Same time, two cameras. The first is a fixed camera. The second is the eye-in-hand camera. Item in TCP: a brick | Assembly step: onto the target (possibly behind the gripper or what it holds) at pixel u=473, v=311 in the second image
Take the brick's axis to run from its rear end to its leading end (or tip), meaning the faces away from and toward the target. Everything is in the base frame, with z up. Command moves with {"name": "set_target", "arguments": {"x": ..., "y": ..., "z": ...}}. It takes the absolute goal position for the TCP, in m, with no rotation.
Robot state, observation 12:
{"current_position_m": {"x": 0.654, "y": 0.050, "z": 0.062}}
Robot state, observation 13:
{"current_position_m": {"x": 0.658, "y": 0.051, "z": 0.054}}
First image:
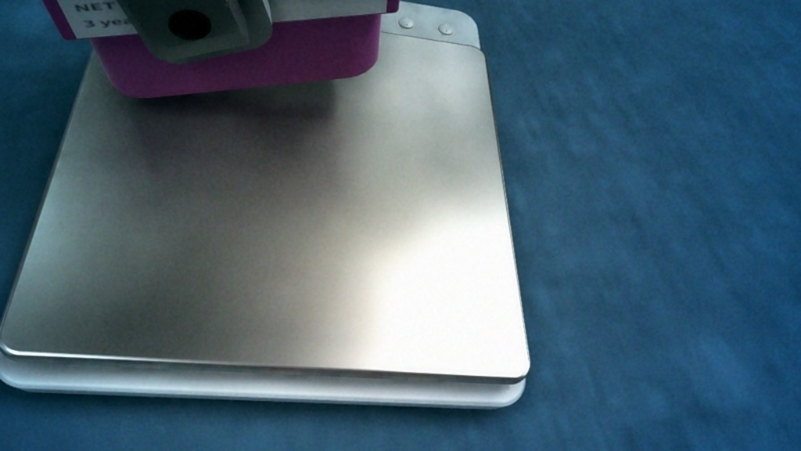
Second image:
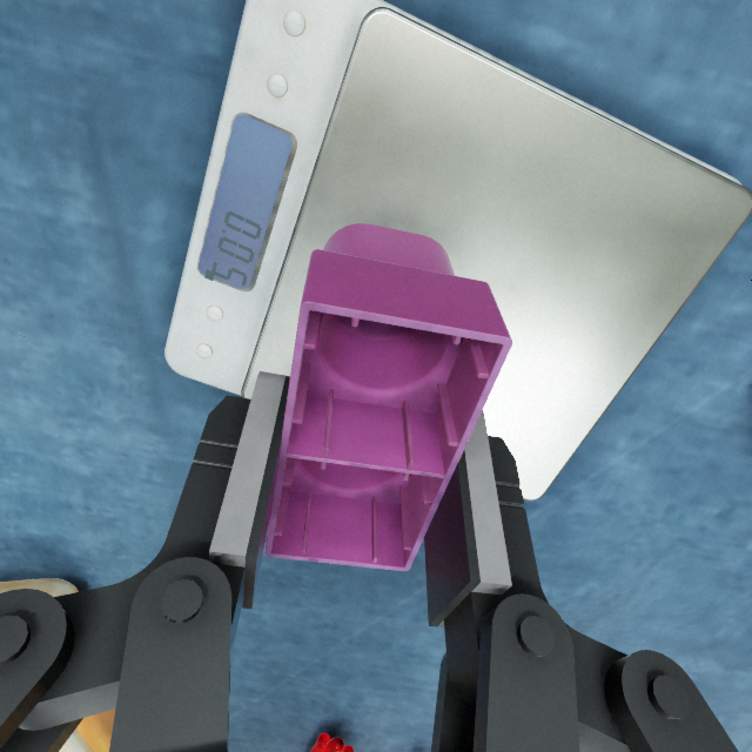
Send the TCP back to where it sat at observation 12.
{"name": "set_target", "arguments": {"x": 0.654, "y": 0.050, "z": 0.062}}
